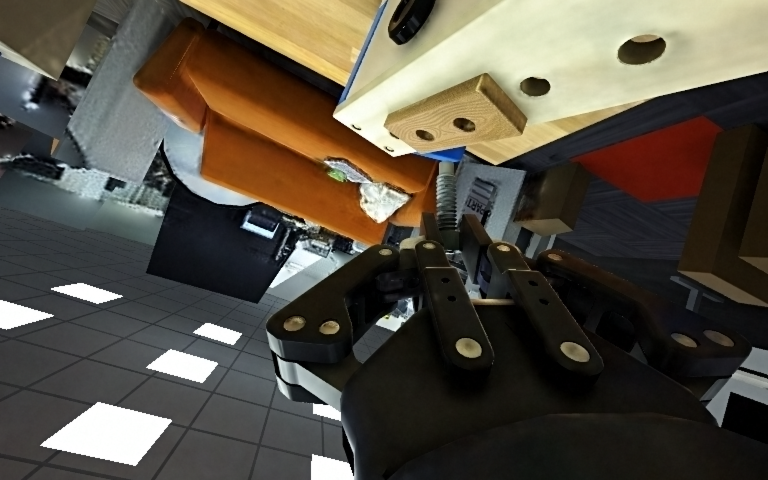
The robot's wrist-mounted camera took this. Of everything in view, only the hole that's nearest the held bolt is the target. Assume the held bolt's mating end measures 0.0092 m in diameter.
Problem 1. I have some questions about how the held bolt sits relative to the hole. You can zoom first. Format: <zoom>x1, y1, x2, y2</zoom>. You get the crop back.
<zoom>380, 100, 520, 240</zoom>
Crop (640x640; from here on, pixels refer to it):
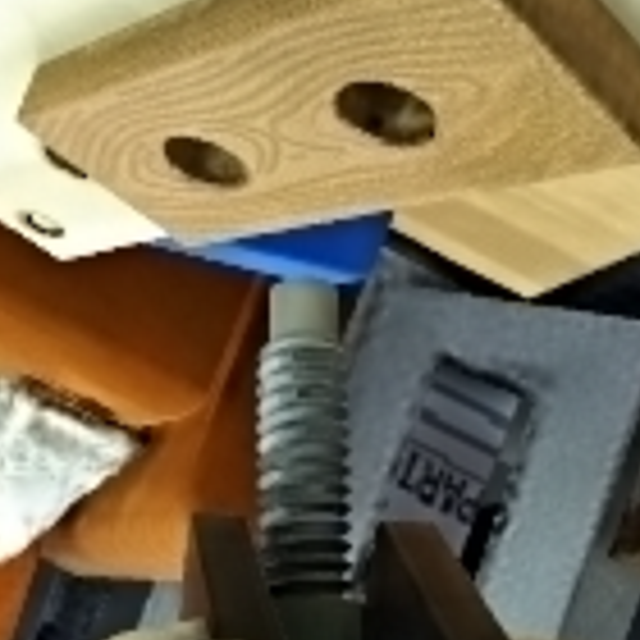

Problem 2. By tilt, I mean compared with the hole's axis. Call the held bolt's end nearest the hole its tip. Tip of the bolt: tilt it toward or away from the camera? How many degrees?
Toward, 4°

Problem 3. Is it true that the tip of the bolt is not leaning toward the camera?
Yes
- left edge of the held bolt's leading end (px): (269, 288)
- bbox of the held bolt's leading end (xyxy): [269, 274, 337, 302]
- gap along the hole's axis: 0.0251 m
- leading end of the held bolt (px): (303, 288)
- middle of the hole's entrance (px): (384, 114)
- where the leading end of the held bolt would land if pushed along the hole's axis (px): (370, 113)
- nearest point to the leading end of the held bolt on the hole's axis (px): (316, 291)

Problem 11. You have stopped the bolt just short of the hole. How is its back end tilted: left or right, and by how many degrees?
Right, 20°

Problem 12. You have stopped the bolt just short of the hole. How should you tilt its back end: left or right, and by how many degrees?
Left, 20°
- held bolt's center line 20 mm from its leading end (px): (303, 439)
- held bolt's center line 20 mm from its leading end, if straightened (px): (247, 431)

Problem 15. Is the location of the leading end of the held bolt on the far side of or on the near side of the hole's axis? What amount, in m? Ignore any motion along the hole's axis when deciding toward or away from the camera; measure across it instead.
0.0007 m to the far side
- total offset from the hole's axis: 0.0018 m
